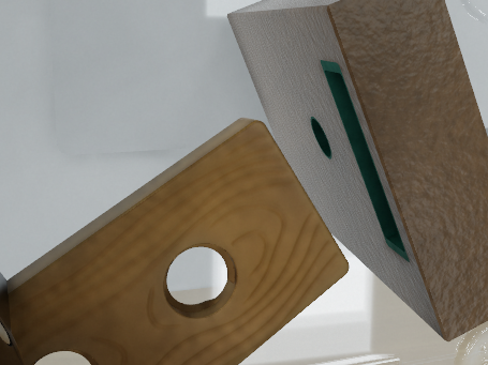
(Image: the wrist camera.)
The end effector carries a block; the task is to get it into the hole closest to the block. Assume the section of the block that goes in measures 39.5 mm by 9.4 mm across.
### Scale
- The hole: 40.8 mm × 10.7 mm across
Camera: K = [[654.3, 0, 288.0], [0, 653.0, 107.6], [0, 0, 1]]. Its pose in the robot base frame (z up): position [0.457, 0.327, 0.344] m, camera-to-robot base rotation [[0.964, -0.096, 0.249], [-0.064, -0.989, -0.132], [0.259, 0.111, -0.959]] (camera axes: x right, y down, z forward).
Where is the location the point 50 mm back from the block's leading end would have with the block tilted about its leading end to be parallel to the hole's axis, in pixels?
(71, 297)

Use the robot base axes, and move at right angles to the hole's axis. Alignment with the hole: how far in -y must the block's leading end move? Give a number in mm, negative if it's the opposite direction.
-1.2

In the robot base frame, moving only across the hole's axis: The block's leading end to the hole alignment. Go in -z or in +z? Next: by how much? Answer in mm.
+z, 3.1 mm

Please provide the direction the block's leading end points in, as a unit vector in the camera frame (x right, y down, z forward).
[0.77, -0.55, 0.30]

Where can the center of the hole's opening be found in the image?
(364, 161)

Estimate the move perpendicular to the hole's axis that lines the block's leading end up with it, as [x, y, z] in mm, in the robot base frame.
[-0.4, 1.2, 3.1]

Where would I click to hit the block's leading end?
(300, 191)

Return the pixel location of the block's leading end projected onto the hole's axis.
(302, 190)

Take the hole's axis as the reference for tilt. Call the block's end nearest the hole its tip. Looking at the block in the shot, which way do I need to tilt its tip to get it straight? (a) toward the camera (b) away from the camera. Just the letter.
a

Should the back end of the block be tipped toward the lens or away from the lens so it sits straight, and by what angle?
Away from the lens, 5°

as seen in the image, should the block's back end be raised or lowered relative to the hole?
it should be raised.

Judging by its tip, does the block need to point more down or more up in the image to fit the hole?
down

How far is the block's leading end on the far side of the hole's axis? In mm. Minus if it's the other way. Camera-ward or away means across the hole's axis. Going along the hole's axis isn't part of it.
3.3

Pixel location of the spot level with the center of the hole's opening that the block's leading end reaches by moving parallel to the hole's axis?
(361, 163)

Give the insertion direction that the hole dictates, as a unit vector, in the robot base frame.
[0.95, 0.30, 0.00]

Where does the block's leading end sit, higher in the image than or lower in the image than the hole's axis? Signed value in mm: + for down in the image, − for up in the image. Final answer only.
0.2
